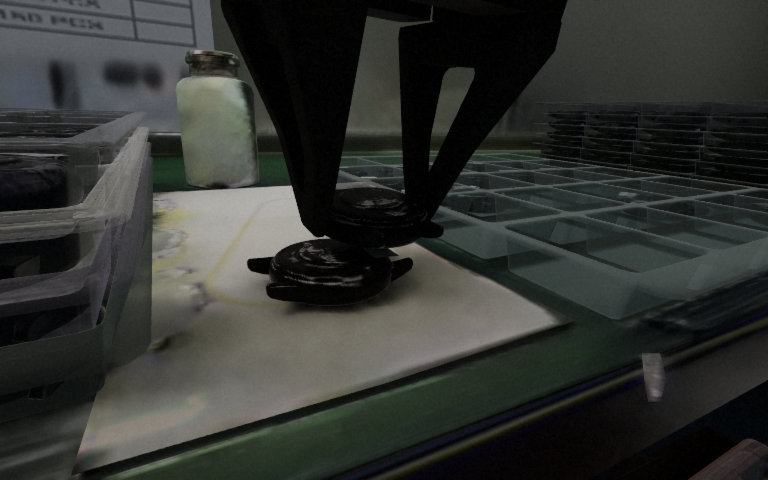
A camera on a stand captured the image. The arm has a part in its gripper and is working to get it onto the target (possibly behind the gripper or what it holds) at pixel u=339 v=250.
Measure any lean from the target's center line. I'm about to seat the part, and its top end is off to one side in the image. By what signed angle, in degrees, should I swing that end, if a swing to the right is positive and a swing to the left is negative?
-4°

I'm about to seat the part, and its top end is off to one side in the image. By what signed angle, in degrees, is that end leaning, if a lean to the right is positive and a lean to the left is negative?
4°

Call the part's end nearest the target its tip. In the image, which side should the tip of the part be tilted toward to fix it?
Right

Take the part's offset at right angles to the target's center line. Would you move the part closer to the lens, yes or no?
Yes

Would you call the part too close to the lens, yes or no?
No

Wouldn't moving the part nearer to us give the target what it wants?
Yes

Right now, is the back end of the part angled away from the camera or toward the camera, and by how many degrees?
Toward the camera, 6 degrees

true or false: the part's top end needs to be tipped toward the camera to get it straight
false

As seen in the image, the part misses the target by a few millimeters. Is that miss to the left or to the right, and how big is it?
To the right, 11.1 mm

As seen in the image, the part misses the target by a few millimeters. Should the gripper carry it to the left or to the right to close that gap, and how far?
To the left, 11.1 mm
